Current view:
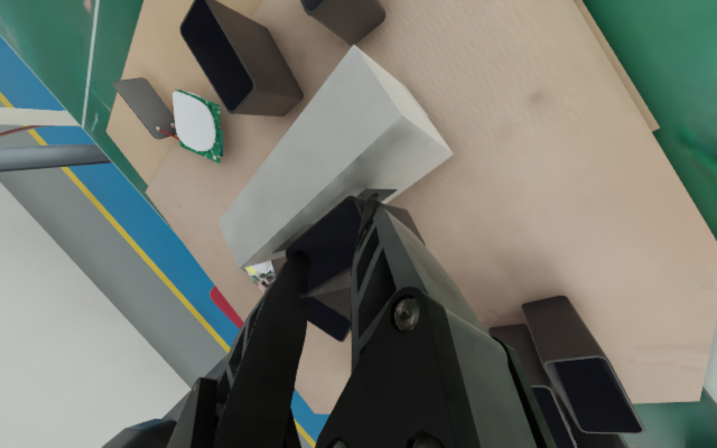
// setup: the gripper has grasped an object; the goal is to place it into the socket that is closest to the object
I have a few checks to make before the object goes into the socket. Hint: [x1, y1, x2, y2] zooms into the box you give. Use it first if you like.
[270, 80, 520, 330]
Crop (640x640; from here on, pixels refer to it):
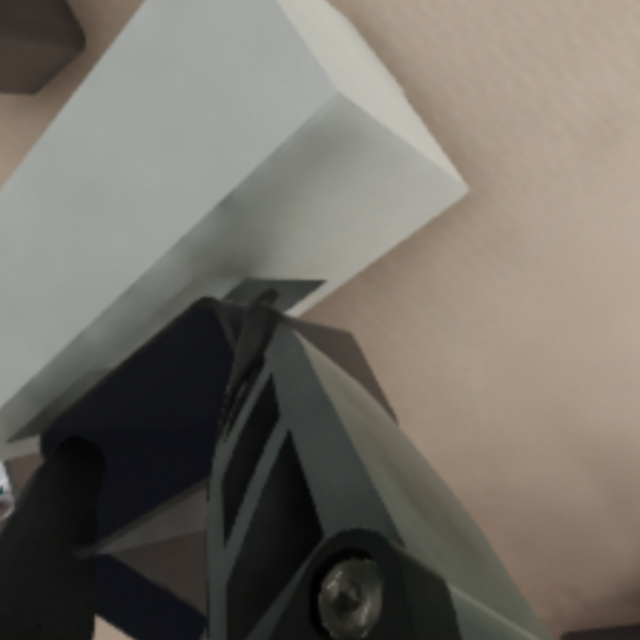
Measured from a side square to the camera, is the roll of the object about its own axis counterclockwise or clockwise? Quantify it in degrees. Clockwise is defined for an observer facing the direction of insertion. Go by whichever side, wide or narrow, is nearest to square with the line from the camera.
Counterclockwise, 36 deg
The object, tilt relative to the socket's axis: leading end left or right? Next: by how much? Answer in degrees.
Right, 7 deg
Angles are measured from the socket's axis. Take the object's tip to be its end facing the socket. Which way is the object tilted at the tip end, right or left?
Right
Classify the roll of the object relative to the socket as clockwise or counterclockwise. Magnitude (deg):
0 deg
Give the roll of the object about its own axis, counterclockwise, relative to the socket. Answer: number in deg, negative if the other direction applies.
0
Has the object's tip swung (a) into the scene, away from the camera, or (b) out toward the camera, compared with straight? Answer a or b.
a
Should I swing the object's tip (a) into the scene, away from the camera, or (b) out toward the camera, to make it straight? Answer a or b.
b
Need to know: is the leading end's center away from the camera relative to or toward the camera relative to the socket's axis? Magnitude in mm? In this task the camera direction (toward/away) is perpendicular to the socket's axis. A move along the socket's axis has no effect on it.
Unclear from this view: somewhere between 3.0 mm toward and 8.0 mm away. A closer look or another angle would help.
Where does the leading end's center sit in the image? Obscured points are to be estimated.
(197, 375)
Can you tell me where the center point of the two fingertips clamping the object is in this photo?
(176, 403)
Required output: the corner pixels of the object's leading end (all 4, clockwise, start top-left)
(36, 432), (207, 289), (344, 324), (191, 427)
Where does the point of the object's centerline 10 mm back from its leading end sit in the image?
(214, 415)
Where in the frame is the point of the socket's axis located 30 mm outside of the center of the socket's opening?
(241, 476)
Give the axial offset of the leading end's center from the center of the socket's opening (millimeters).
6.0 mm
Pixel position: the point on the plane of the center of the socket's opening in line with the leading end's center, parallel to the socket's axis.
(184, 352)
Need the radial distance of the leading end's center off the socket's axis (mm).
2.3 mm
